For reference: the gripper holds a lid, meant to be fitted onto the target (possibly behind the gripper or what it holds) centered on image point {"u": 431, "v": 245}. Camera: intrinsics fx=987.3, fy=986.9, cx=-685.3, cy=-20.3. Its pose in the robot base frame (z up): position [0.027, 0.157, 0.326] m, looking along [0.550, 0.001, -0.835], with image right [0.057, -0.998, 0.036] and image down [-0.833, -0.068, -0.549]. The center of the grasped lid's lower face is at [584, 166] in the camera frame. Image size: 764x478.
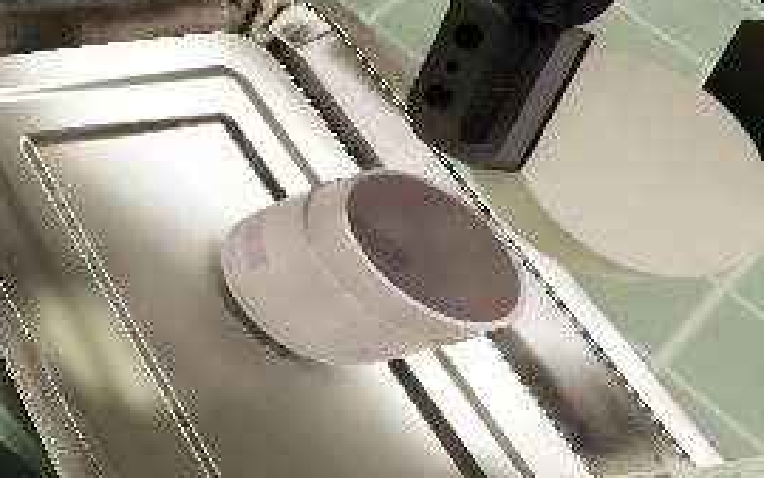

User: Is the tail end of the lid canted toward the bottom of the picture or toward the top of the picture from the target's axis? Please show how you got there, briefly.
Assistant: Leading end at [584, 166]
10 mm back along its center line: [632, 162]
If it were straight, that would be at [630, 150]
The difference has a component of 13.4 px toward the bottom of the picture
At about 5.59 px/mm, that's 13.4 / 5.59 = 2.4 mm
Its tail end leans asin(2.4 / 10) = 14° that way, so its leading end points toward the top of the picture
Answer: down
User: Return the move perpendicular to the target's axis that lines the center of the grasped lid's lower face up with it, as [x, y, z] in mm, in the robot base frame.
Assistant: [-7.0, 3.5, 0.0]
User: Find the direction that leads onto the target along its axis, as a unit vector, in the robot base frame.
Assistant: [0.00, 0.00, -1.00]
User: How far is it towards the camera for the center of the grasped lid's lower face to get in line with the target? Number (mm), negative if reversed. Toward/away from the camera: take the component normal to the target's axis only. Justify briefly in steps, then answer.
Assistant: Leading end at [584, 166], target at [431, 245]
Gap along the axis ≈ 38.8 mm
Pushed straight on, it lands at [429, 221]
Its miss has a component of 16.2 px further from the camera
Scale that way ≈ 2.89 px/mm
Offset = 16.2 / 2.89 = 5.6 mm
Answer: +5.6
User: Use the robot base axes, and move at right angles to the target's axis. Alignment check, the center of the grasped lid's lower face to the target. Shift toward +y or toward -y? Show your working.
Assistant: Move toward the bottom of the picture ≈ 5.5 mm, along [-0.94, -0.33, 0.00]
Move further from the camera ≈ -5.6 mm, along [0.33, -0.94, 0.00]
y: 5.5 × -0.33 + -5.6 × -0.94 = 3.4 mm
Answer: +y
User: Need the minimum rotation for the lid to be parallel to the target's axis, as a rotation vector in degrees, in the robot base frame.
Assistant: [6, 17, 0]
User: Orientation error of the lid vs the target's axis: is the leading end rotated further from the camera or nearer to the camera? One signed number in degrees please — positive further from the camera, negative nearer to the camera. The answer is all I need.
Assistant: +11
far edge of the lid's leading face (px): [686, 137]
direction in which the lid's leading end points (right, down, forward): [0.08, 0.29, 0.95]
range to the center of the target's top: 41.6 cm
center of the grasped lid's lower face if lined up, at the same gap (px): [588, 193]
